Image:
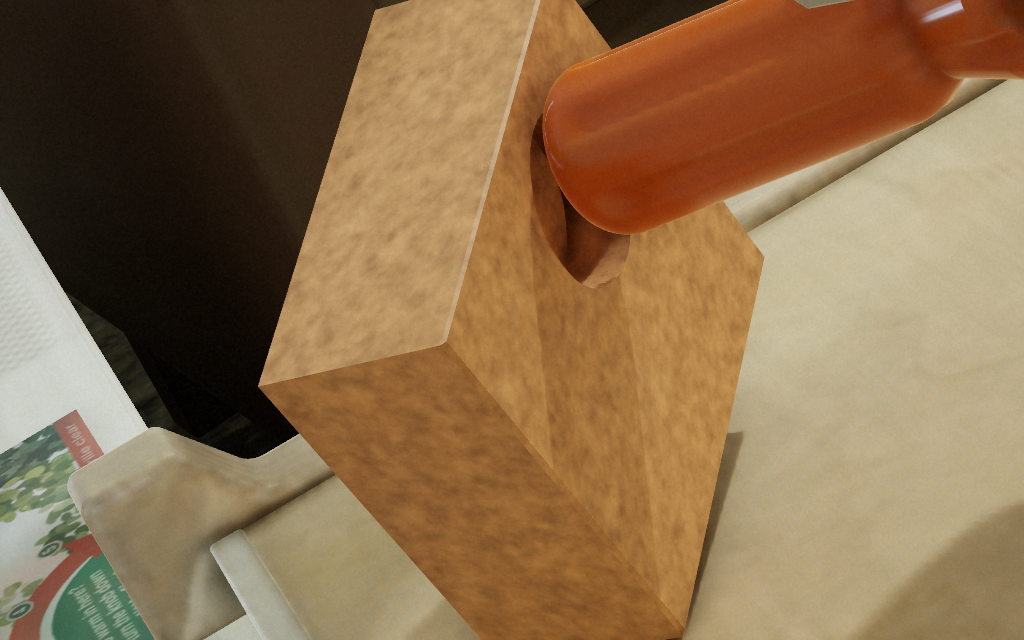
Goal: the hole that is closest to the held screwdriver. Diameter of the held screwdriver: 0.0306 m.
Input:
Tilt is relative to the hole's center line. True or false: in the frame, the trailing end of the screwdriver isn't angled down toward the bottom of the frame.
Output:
True
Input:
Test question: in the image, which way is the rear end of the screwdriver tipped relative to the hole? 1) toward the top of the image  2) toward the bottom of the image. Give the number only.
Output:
1
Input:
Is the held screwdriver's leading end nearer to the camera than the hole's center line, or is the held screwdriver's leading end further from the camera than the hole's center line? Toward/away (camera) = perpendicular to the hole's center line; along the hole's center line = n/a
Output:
Nearer
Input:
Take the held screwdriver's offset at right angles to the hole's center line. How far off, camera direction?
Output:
2 mm too close to the camera.
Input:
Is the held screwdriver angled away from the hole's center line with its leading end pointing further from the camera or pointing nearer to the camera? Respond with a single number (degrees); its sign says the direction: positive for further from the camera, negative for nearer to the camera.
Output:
4
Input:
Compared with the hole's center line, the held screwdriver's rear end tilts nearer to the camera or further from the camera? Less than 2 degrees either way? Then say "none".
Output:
Nearer
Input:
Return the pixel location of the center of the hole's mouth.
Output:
(581, 194)
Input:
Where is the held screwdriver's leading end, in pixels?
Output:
(586, 157)
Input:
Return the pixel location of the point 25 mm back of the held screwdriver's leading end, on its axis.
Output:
(706, 108)
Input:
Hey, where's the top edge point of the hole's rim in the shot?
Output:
(558, 101)
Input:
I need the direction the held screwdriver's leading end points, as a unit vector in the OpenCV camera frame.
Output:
[-0.77, 0.30, 0.56]
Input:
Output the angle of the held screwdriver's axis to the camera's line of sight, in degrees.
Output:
58 degrees
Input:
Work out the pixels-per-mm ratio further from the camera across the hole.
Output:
2.9
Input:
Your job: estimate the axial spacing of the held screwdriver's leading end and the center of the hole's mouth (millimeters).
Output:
4 mm
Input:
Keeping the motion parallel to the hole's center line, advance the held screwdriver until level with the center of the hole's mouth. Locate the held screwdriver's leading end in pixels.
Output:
(565, 162)
